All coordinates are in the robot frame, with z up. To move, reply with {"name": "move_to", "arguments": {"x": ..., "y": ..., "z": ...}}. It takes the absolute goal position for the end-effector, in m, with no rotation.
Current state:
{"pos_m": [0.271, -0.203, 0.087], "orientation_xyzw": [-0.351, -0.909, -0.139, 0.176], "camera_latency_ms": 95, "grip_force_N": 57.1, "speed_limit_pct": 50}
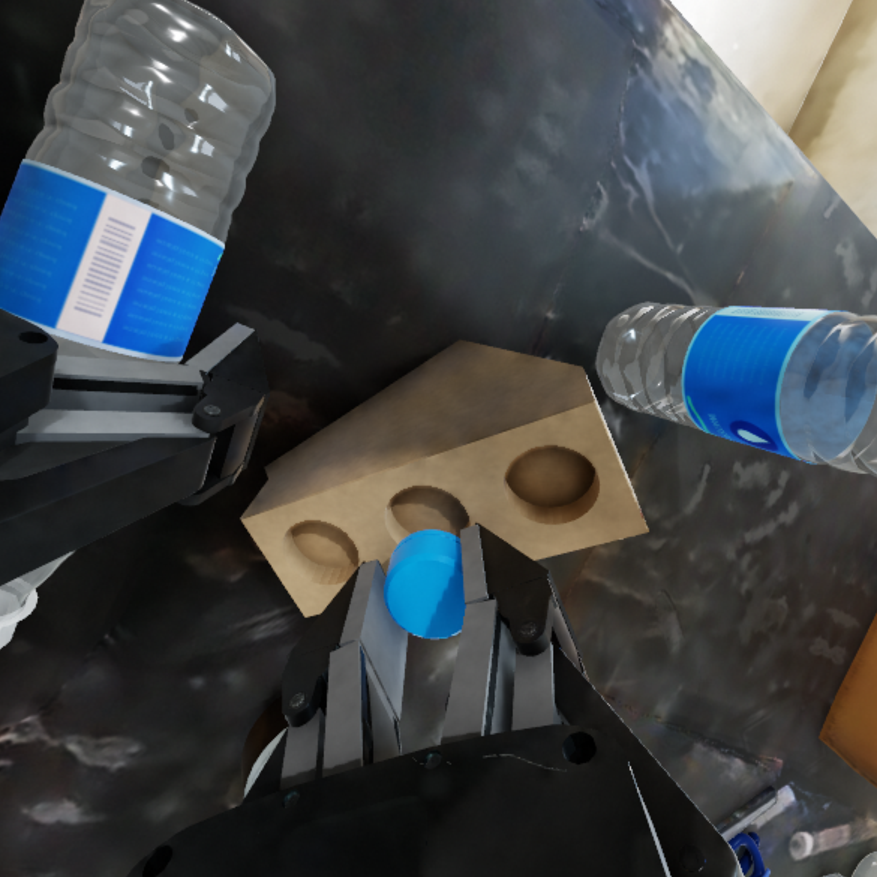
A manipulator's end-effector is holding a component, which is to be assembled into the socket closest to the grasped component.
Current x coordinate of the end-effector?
0.271 m

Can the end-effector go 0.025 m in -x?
{"name": "move_to", "arguments": {"x": 0.246, "y": -0.203, "z": 0.087}}
